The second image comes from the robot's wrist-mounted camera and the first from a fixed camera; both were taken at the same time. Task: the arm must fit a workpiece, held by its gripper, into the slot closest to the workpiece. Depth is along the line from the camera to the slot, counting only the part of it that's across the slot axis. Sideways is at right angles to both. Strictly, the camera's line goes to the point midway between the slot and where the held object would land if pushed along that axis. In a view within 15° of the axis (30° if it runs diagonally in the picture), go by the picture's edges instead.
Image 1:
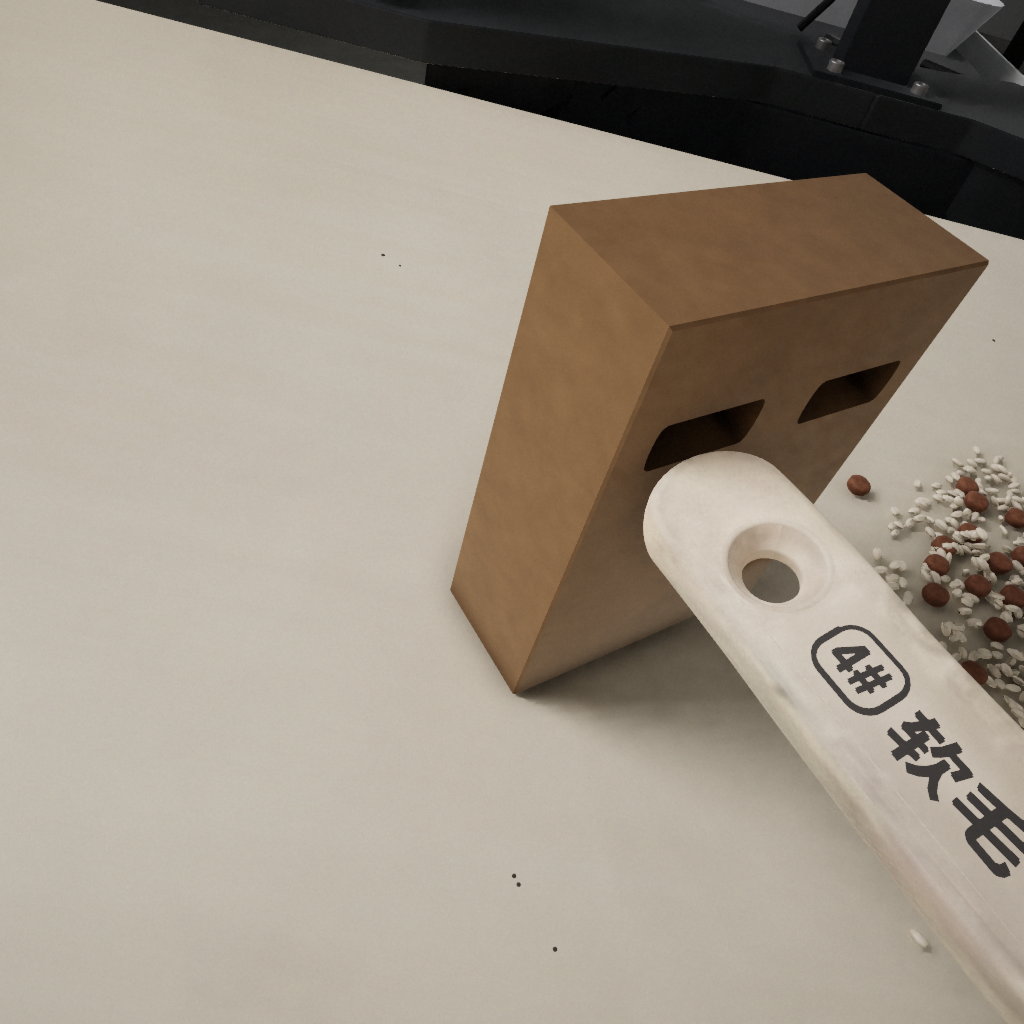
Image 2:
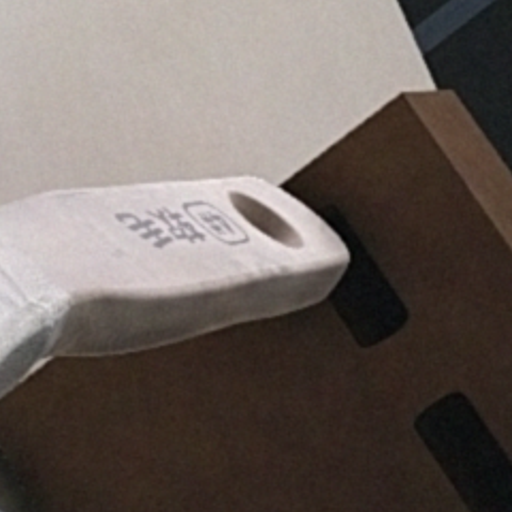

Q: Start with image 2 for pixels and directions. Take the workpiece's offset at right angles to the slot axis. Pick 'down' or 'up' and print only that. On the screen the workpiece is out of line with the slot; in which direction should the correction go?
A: down

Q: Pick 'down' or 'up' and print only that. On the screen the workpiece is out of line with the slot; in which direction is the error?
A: up

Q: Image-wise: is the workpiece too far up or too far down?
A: Too far up

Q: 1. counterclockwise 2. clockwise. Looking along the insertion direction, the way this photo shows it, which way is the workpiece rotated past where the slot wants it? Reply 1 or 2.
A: 1

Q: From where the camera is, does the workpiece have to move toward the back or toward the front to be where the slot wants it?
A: front

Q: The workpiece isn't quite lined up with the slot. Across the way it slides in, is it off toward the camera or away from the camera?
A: away

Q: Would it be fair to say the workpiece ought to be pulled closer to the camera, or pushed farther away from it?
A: pulled
